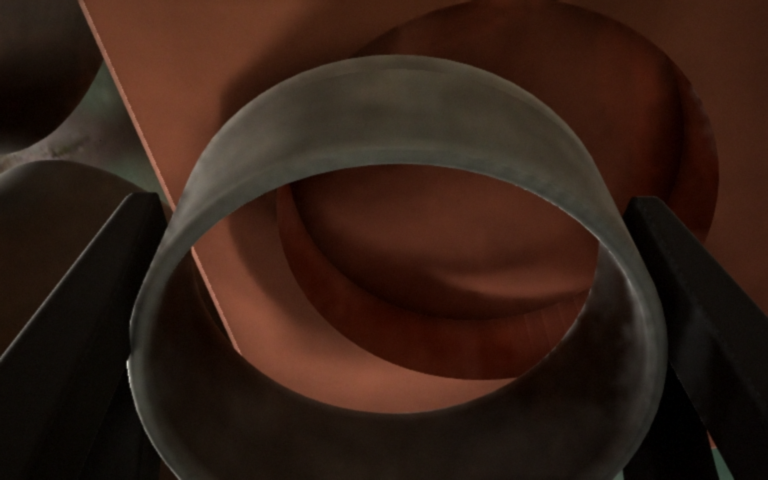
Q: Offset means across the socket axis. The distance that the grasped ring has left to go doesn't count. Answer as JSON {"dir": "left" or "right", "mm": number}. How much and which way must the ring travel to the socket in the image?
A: {"dir": "right", "mm": 14.5}
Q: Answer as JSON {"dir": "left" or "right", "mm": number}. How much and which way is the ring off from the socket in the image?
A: {"dir": "left", "mm": 14.5}
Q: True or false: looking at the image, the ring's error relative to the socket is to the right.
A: False
